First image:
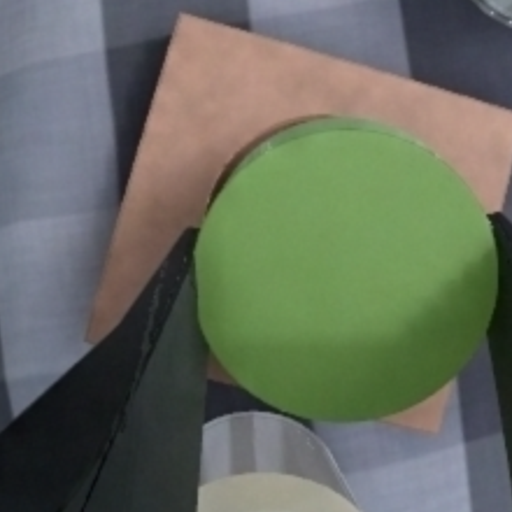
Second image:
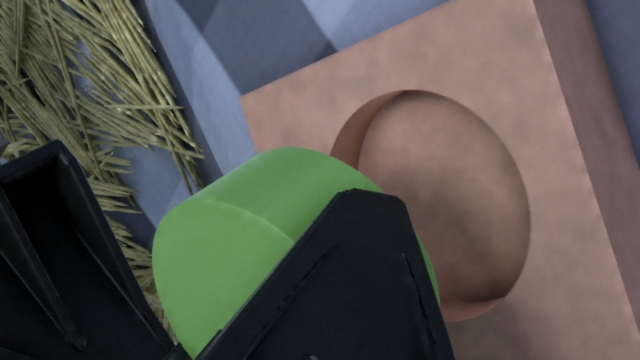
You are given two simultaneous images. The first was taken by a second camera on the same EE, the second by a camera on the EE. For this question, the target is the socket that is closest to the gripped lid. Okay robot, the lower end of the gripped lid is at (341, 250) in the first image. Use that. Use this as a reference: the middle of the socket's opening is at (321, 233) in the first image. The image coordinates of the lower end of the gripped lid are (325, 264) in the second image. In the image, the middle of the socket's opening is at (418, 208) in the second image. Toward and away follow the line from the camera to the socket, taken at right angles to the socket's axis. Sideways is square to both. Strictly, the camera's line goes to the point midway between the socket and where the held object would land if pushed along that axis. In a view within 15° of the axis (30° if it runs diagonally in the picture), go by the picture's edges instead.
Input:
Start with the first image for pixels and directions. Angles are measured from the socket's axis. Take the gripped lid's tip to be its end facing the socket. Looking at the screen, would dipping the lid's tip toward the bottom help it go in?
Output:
Yes

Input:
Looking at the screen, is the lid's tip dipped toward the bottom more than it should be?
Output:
No

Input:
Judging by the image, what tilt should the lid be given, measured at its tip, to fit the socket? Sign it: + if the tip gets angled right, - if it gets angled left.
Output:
-6°

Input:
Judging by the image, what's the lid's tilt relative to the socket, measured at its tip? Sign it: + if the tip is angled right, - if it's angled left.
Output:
6°

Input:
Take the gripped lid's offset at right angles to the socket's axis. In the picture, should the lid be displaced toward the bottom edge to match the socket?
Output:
No
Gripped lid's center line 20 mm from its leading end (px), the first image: (345, 281)
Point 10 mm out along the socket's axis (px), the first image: (327, 234)
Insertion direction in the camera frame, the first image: [-0.05, 0.10, 0.99]
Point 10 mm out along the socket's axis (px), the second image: (392, 220)
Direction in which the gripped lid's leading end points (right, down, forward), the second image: [0.59, -0.44, 0.68]
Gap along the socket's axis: 34.2 mm
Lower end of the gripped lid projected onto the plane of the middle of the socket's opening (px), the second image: (422, 217)
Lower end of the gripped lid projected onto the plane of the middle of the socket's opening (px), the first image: (320, 242)

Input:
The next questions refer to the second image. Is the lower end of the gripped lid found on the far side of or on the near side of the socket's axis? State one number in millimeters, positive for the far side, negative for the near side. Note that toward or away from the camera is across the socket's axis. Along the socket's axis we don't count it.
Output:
0.0
